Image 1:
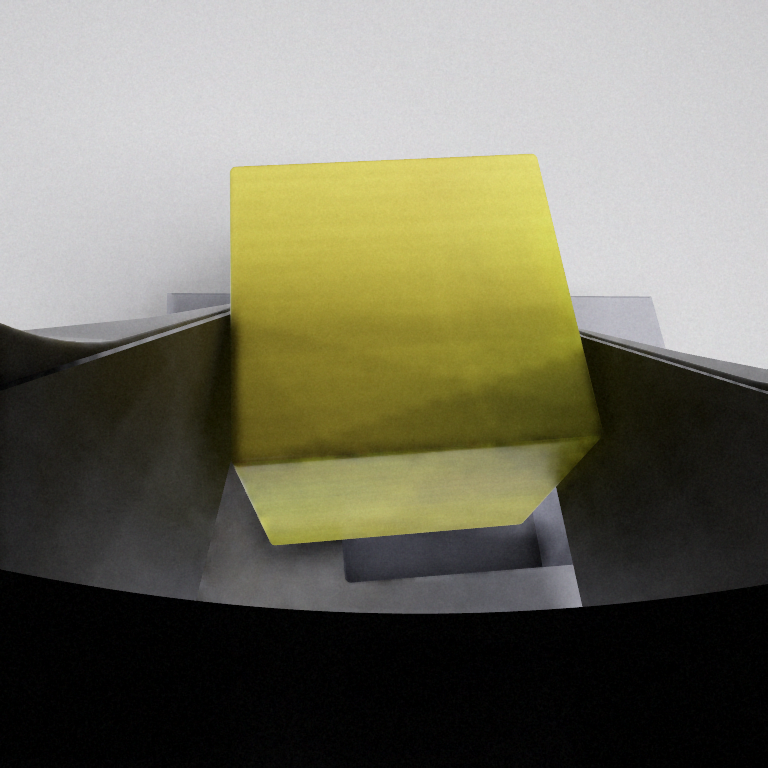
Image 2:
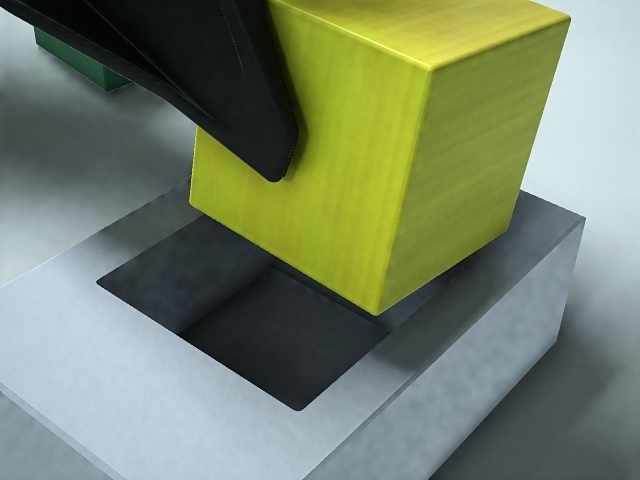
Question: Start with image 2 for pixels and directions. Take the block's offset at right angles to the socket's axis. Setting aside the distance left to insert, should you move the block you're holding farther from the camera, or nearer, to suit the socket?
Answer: Nearer
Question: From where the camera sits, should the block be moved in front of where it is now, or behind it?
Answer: in front
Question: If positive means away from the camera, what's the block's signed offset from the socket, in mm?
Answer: +11.0 mm
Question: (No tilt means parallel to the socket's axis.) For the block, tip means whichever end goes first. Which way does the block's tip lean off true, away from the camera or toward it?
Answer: Toward
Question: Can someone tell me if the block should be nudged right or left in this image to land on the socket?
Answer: It should be nudged left.
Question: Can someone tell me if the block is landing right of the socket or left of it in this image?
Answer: It's landing right of it.
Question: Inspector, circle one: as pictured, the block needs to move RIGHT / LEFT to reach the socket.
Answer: Left
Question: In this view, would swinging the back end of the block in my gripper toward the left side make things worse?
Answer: No
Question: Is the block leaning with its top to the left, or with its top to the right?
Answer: Top to the right
